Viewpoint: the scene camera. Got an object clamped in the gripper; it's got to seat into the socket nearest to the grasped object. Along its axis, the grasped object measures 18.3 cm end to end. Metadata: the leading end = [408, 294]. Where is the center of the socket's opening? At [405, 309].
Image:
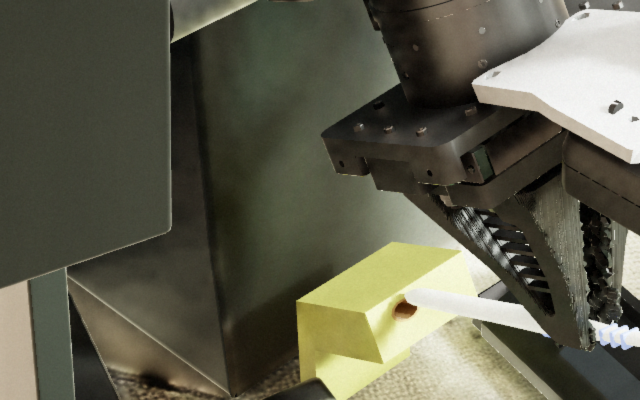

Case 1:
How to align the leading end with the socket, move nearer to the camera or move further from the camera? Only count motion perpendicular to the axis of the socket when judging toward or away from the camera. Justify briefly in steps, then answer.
Leading end at [408, 294], socket at [405, 309]
Gap along the axis ≈ 2.6 mm
Pushed straight in, it lands at [404, 294]
Its miss has a component of 4.1 px nearer to the camera
Scale that way ≈ 2.13 px/mm
Offset = 4.1 / 2.13 = 1.9 mm
=> Further
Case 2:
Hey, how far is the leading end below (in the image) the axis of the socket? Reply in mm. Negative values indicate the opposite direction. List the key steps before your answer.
Leading end at [408, 294], socket at [405, 309]
Gap along the axis ≈ 2.6 mm
Pushed straight in, it lands at [404, 294]
Its miss has a component of 15.0 px toward the top of the picture
Scale that way ≈ 2.7 px/mm
Offset = 15.0 / 2.7 = 5.6 mm
=> -5.6
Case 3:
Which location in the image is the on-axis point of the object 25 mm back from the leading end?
[451, 302]
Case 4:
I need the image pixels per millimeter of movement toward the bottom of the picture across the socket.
2.7
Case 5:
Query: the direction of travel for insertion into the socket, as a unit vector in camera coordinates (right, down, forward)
[-0.57, -0.06, 0.82]
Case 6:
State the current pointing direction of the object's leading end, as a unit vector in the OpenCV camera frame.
[-0.58, -0.08, 0.81]
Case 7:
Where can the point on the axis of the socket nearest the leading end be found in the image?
[410, 310]
